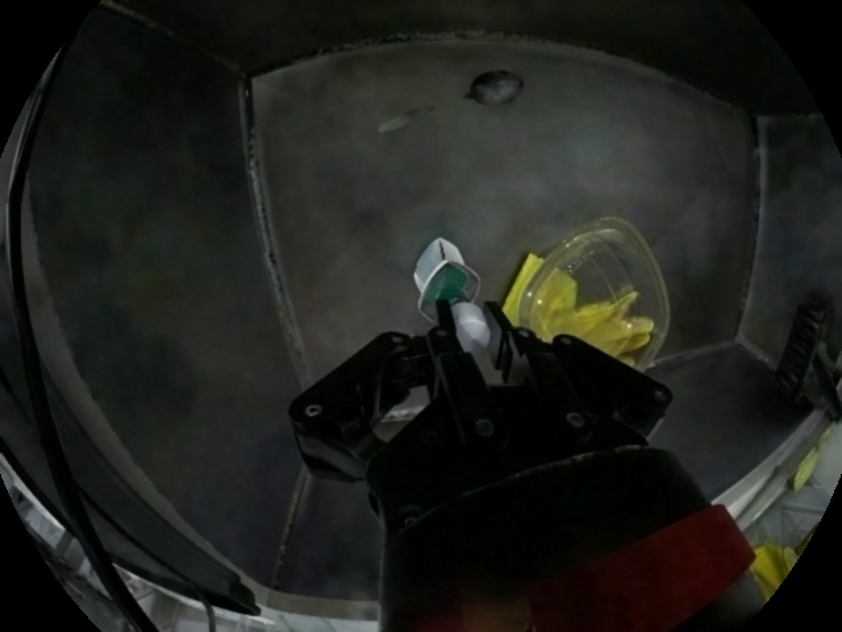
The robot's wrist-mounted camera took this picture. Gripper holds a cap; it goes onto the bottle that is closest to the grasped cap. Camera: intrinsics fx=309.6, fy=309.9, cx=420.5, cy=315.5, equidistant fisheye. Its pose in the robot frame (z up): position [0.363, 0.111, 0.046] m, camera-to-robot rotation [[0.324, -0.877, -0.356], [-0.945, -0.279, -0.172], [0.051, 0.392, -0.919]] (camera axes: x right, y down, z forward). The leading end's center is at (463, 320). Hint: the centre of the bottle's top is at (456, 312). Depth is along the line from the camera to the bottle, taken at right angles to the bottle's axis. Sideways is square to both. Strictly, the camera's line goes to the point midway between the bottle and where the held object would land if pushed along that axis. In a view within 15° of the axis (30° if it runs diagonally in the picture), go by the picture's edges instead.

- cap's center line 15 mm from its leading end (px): (468, 335)
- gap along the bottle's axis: 7.0 mm
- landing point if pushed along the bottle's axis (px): (461, 315)
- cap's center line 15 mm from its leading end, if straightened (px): (468, 332)

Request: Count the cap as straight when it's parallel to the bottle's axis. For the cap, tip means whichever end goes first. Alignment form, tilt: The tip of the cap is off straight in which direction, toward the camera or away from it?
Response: The tip is off straight by 7° toward the camera.

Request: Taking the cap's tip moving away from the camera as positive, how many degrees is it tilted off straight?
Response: -7°

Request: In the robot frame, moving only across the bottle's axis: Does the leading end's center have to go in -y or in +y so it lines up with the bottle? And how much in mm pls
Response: +y, 3.2 mm

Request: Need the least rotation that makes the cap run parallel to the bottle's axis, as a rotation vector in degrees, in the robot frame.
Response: [-2, 7, 0]

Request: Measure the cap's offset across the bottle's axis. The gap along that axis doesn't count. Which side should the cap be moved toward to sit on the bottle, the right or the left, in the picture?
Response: left

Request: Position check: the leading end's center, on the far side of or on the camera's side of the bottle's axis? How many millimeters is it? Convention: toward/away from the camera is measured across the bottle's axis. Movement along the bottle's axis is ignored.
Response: far side, 2.7 mm

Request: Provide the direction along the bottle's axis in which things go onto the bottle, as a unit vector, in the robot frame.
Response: [0.00, 0.00, -1.00]

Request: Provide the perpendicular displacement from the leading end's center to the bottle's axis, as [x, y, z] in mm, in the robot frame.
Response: [0.7, 3.2, 0.0]
